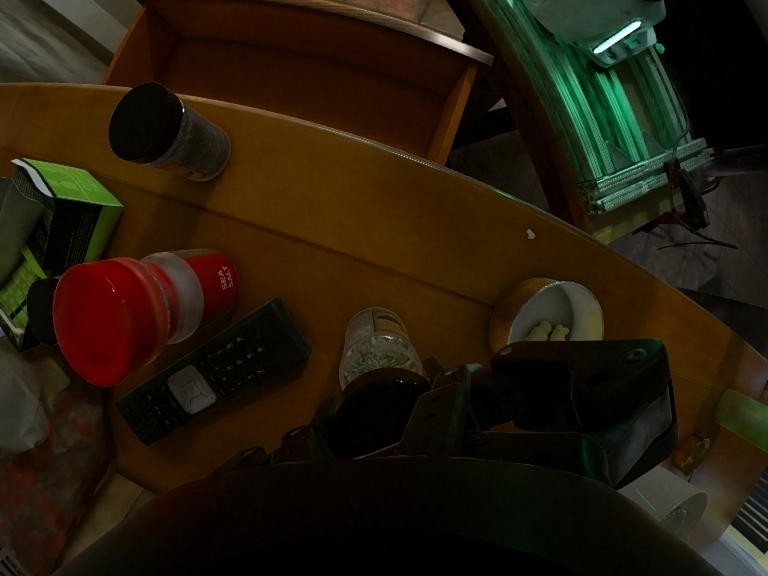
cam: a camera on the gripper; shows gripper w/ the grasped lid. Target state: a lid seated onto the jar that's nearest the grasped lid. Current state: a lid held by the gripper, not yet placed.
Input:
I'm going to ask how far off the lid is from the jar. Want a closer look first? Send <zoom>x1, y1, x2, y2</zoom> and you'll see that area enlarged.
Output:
<zoom>280, 300, 460, 480</zoom>
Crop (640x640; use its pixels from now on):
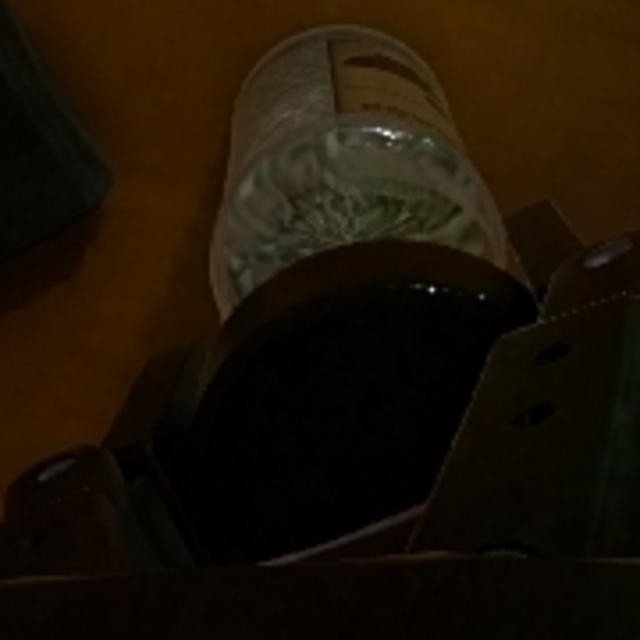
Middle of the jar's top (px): [359, 271]
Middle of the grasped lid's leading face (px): [387, 411]
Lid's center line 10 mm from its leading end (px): [393, 455]
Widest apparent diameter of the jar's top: 296 px
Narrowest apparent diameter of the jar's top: 266 px
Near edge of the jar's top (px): [339, 130]
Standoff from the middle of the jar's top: 38.2 mm
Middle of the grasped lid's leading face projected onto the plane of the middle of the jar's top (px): [367, 281]
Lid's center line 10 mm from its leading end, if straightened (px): [394, 455]

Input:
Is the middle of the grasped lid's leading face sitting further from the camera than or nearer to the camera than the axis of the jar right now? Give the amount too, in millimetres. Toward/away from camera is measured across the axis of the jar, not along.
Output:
Further, 1.8 mm

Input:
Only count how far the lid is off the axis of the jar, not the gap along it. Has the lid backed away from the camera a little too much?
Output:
Yes

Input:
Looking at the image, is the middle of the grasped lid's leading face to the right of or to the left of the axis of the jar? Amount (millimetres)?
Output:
Right, 0.9 mm

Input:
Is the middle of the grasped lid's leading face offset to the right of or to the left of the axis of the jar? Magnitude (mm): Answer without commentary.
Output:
Right, 0.9 mm

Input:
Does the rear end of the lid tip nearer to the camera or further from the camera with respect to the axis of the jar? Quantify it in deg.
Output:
Nearer, 1°
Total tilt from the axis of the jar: 1°
